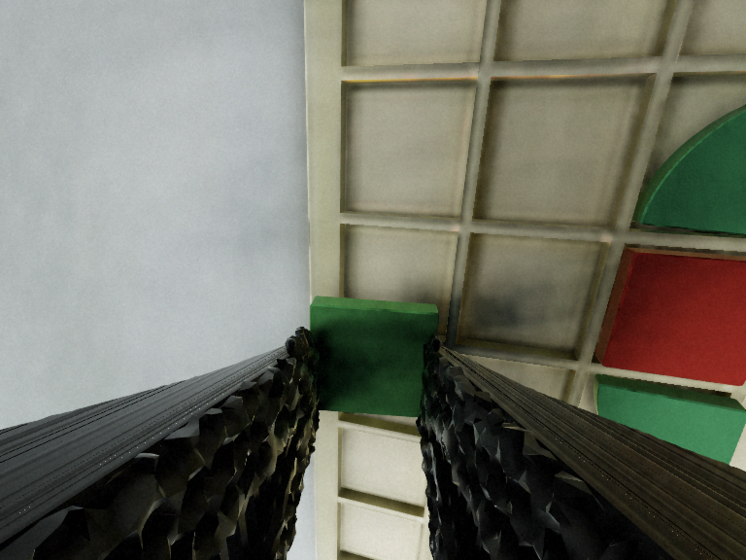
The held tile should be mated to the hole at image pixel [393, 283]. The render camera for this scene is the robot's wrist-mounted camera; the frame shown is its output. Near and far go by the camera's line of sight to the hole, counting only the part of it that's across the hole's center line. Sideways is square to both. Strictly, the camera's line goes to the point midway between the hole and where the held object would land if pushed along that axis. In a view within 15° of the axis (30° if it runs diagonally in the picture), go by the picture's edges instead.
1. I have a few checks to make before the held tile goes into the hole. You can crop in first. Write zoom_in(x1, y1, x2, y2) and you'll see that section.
zoom_in(130, 150, 510, 530)
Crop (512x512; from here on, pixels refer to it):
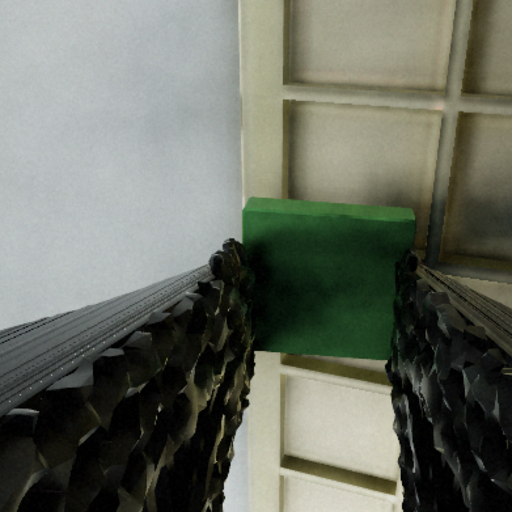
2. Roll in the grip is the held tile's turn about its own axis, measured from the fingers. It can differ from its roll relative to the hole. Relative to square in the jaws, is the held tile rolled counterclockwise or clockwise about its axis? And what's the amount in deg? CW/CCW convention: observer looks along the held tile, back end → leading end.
2° clockwise
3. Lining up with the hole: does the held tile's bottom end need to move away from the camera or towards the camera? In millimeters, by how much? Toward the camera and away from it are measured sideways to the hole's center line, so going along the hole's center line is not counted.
12.6 mm towards
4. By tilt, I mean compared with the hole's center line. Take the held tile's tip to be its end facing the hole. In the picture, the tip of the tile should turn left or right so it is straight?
right
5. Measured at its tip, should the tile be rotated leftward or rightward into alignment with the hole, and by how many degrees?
Rightward, 11°
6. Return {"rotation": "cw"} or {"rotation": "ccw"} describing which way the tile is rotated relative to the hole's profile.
{"rotation": "cw"}
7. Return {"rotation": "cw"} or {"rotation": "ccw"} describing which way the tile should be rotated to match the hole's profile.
{"rotation": "ccw"}
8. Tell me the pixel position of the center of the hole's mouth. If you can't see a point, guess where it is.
x=355, y=180
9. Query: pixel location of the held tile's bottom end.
x=325, y=273
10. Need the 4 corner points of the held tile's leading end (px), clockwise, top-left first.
x=247, y=195, x=413, y=207, x=394, y=343, x=246, y=332
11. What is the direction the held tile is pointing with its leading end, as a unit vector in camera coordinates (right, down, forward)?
[0.03, -0.34, 0.94]
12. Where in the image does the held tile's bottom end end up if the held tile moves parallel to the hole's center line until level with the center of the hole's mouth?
x=339, y=243
